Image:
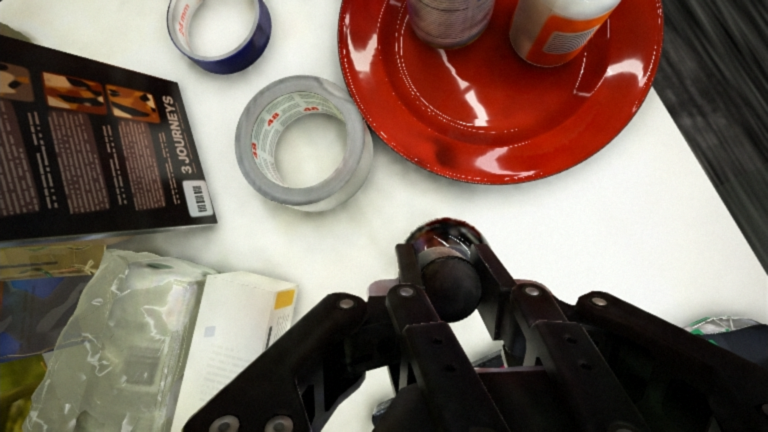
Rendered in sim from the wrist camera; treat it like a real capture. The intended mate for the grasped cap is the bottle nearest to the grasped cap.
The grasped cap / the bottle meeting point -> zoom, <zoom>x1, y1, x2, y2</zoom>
<zoom>390, 220, 520, 350</zoom>
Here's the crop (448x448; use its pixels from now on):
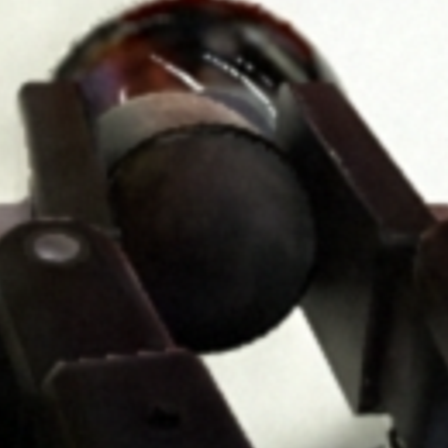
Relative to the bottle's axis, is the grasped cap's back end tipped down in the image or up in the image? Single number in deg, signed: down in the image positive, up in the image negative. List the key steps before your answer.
Leading end at [167, 197]
20 mm back along its center line: [203, 243]
If it were straight, that would be at [173, 211]
The difference has a component of 32.3 px down in the image
At about 9.31 px/mm, that's 32.3 / 9.31 = 3.5 mm
Its back end leans asin(3.5 / 20) = 10° that way, so its leading end points up in the image
Answer: +10
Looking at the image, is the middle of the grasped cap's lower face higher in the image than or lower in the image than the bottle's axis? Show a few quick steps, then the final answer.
Leading end at [167, 197], bottle at [207, 164]
Gap along the axis ≈ 38.1 mm
Pushed straight on, it lands at [159, 179]
Its miss has a component of 15.5 px down in the image
Scale that way ≈ 6.72 px/mm
Offset = 15.5 / 6.72 = 2.3 mm
Answer: Lower
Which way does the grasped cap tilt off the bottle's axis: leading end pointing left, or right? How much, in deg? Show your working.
Leading end at [167, 197]
20 mm back along its center line: [203, 243]
If it were straight, that would be at [173, 211]
The difference has a component of 29.9 px right
At about 9.3 px/mm, that's 29.9 / 9.3 = 3.2 mm
Its back end leans asin(3.2 / 20) = 9° that way, so its leading end points left
Answer: 9° left
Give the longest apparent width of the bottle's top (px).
151
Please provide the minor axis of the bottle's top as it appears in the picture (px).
147
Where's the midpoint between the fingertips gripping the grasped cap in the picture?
[169, 148]
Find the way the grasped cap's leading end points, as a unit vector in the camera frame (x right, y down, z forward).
[-0.06, -0.09, 0.99]
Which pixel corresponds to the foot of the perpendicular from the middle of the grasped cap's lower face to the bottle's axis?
[225, 179]
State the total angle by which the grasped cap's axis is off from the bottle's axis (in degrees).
14
